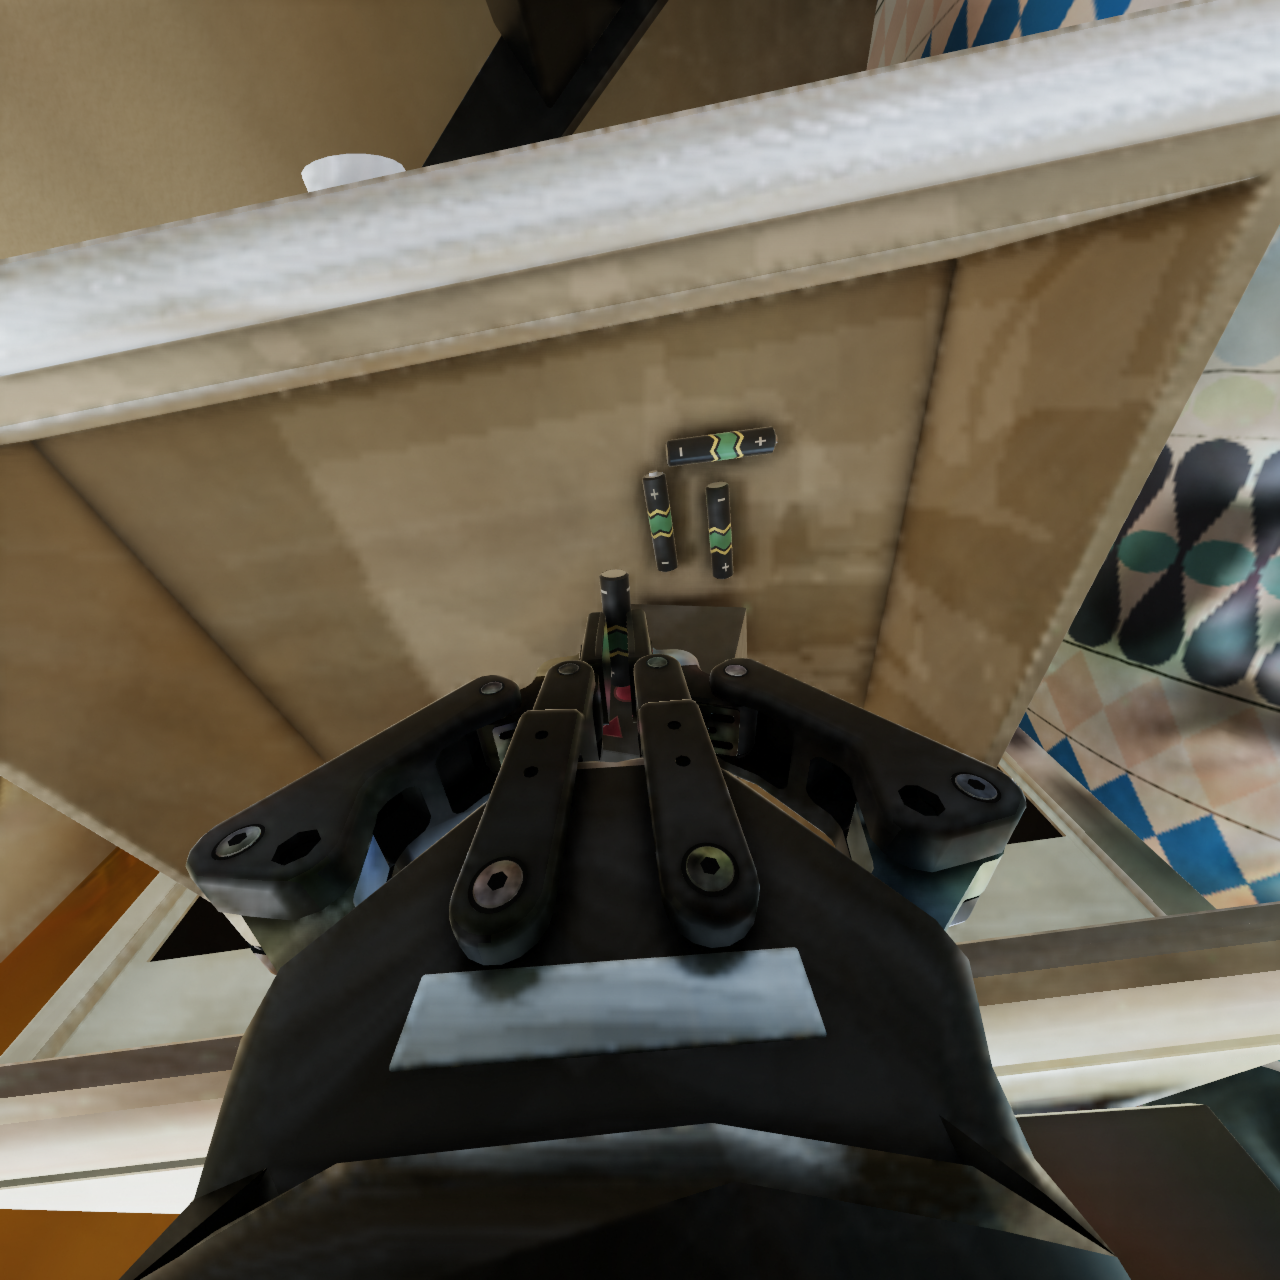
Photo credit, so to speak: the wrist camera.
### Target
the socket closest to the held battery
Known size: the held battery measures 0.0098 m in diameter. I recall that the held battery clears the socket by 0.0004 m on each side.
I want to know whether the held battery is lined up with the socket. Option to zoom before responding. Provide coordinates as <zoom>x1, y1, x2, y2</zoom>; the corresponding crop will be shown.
<zoom>560, 600, 680, 720</zoom>
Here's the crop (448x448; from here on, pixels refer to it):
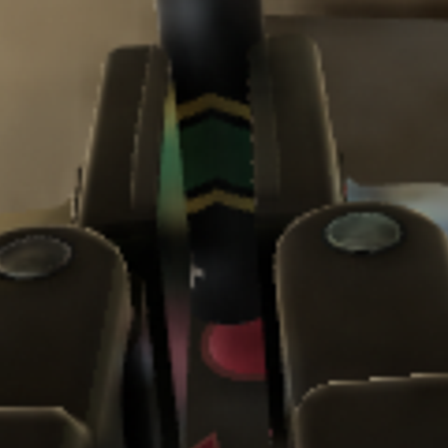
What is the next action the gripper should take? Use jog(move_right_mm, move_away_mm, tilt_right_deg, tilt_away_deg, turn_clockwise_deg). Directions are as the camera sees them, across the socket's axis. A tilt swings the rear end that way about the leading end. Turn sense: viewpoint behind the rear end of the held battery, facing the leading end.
jog(2.1, -1.9, -8, -6, 0)
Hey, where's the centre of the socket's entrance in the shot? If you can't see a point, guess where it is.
(261, 336)
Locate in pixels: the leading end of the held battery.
(234, 313)
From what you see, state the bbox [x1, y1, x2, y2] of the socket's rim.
[209, 301, 313, 373]
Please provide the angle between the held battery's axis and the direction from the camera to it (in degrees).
56 degrees
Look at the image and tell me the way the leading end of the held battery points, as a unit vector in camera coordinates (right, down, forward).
[0.05, 0.88, 0.47]
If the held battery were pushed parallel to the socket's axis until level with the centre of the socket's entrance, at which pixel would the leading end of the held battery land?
(238, 329)
